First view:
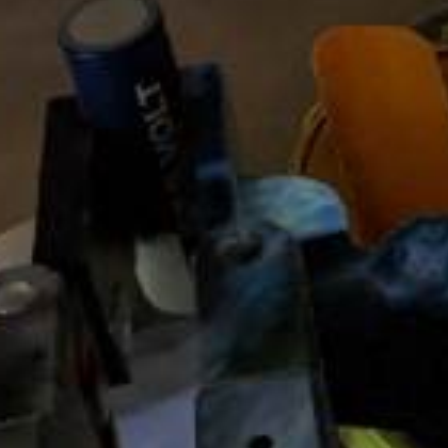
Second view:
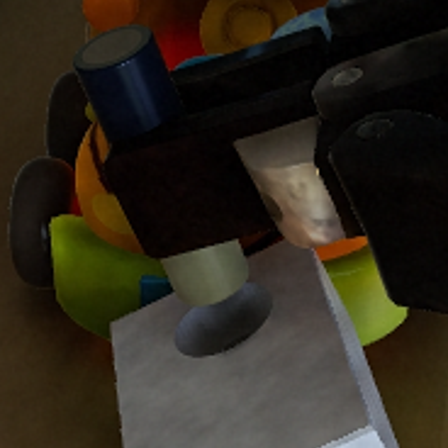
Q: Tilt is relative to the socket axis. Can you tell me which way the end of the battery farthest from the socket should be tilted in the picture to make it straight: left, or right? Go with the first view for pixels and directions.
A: Right
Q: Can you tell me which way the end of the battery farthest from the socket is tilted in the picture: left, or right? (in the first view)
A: Left
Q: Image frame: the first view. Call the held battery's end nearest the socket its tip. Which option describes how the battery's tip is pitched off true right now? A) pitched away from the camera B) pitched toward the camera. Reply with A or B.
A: A
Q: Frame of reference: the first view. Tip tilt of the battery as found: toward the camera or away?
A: As found, the tip is tilted 6° away from the camera.
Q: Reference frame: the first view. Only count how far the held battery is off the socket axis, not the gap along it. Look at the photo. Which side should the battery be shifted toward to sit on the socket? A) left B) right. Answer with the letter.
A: A
